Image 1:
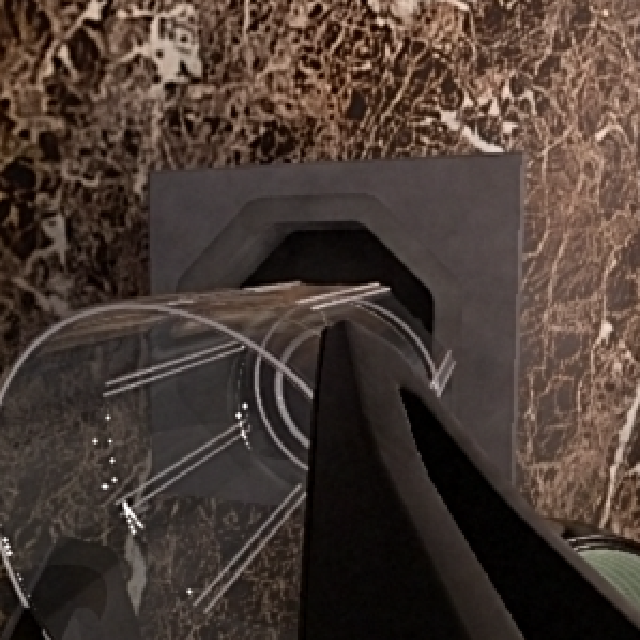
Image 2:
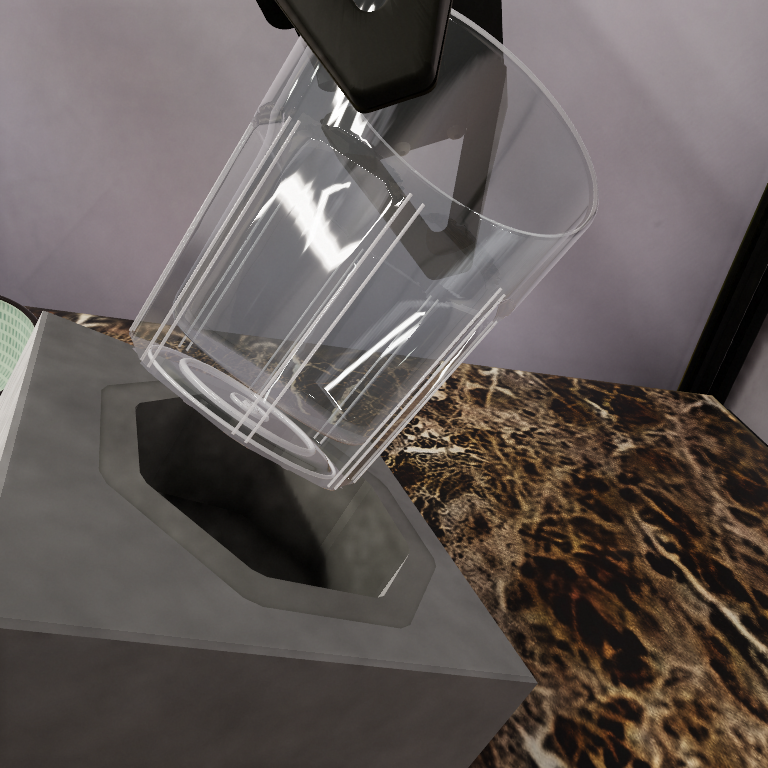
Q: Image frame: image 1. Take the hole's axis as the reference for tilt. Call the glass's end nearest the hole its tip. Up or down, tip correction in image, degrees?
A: Down 8°
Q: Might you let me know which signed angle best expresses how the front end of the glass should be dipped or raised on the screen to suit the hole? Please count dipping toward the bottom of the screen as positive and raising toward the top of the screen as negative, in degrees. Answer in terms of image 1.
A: +8°
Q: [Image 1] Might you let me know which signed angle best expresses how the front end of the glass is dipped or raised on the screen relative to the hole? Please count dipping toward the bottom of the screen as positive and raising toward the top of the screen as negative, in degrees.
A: -8°
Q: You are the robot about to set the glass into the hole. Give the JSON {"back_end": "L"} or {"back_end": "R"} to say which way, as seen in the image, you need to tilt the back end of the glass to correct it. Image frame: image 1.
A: {"back_end": "R"}
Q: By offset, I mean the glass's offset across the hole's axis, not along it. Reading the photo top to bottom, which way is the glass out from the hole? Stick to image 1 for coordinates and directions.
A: Toward the bottom
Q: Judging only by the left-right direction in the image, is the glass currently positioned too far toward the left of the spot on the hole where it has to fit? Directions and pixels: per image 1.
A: No
